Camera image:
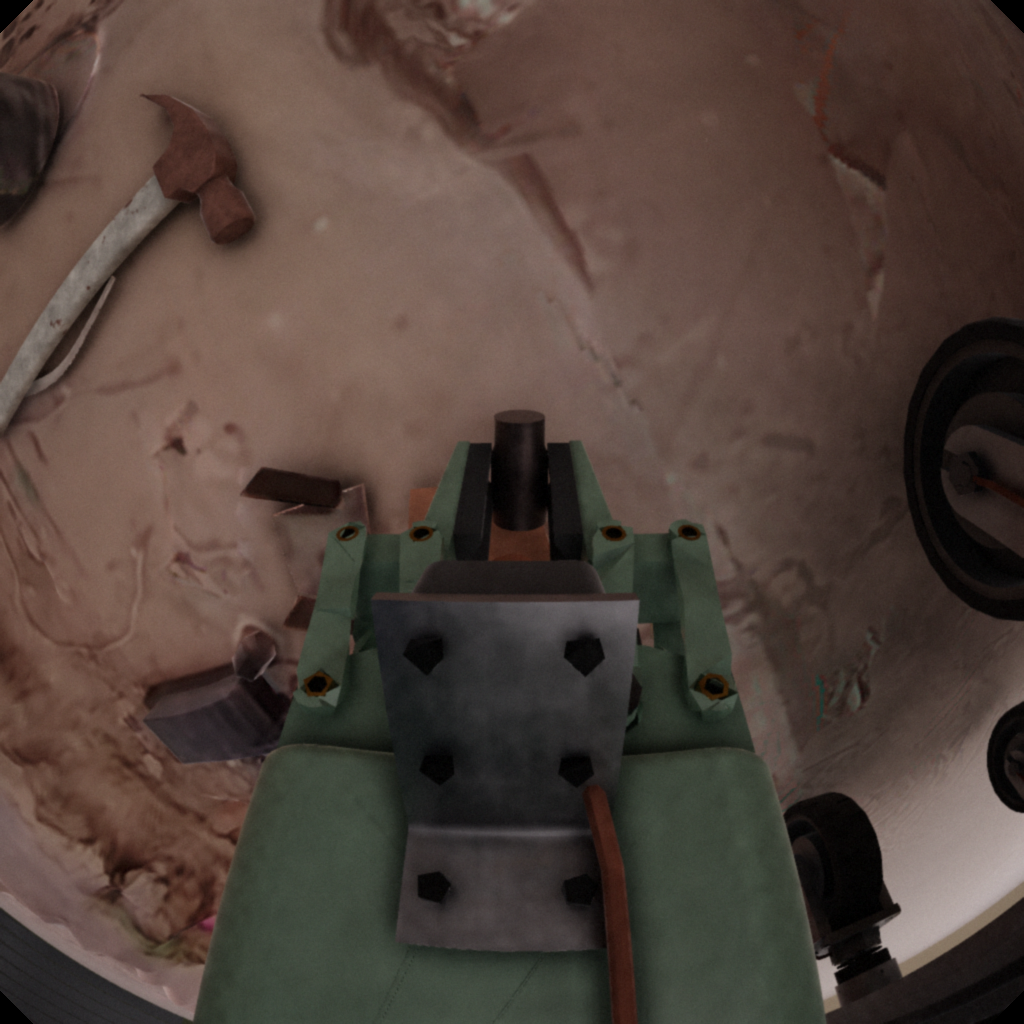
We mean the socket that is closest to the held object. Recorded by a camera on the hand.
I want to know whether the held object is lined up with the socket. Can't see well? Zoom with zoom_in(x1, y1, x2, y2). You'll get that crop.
zoom_in(380, 370, 680, 670)
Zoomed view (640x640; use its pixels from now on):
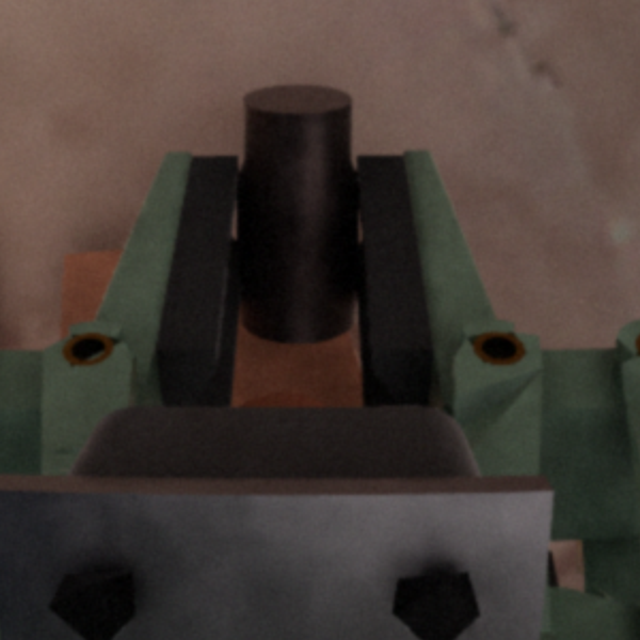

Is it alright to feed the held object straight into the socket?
Not yet. Tilt the held object's tail end 11° toward the camera, pivoting on its leading end. Move the held object 2 mm left and 2 mm toward the camera. Then slide it straight in.

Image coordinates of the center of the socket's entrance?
(283, 431)

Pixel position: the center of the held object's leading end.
(297, 315)

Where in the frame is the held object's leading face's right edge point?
(356, 315)

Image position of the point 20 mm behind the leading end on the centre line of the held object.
(297, 205)

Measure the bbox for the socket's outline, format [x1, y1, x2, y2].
[225, 392, 341, 473]

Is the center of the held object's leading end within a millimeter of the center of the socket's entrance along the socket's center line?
No

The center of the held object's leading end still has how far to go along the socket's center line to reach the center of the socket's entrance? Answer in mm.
26 mm

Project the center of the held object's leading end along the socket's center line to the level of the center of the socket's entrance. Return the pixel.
(295, 424)
